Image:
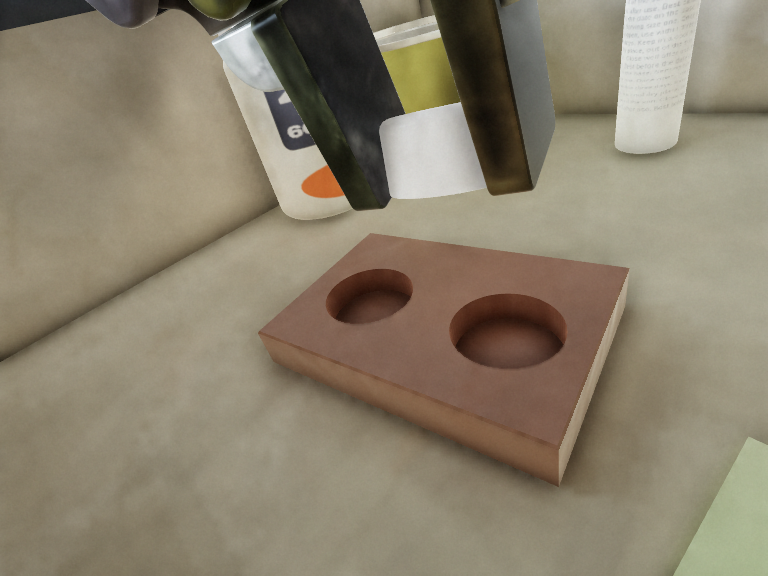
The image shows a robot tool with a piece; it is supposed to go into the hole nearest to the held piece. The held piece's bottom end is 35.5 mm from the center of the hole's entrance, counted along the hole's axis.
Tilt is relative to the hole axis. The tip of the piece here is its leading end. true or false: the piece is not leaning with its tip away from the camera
true
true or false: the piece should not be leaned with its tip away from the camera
false
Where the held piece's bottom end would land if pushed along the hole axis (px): (472, 320)
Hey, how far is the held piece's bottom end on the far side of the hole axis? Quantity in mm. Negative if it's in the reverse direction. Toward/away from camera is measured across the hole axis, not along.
3
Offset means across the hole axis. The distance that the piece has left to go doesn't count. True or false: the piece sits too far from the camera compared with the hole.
True
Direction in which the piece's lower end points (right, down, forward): [0.18, 0.92, 0.34]
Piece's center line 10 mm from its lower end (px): (444, 130)
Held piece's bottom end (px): (451, 184)
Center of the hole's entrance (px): (505, 327)
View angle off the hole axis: 47.3 degrees
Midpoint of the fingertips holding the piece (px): (452, 173)
